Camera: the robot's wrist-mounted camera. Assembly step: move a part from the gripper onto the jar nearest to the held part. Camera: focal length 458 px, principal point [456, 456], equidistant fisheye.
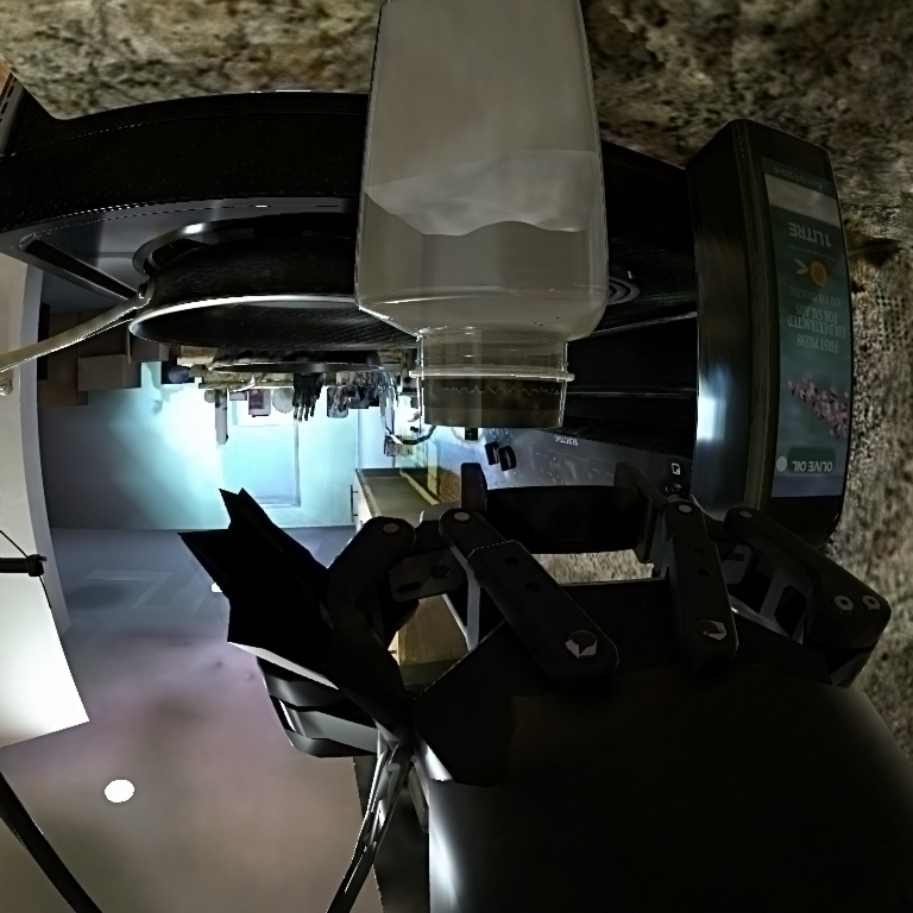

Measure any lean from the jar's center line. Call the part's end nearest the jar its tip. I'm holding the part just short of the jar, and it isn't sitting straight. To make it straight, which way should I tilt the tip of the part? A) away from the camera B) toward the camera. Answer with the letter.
B
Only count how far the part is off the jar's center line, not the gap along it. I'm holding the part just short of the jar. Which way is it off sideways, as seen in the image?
Right.
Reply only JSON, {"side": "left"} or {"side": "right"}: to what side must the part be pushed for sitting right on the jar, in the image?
{"side": "left"}
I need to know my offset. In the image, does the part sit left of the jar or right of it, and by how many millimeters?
Right of it, 24 mm
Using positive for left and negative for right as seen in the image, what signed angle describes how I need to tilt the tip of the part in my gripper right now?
-2.9°
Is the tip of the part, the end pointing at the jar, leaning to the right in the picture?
No
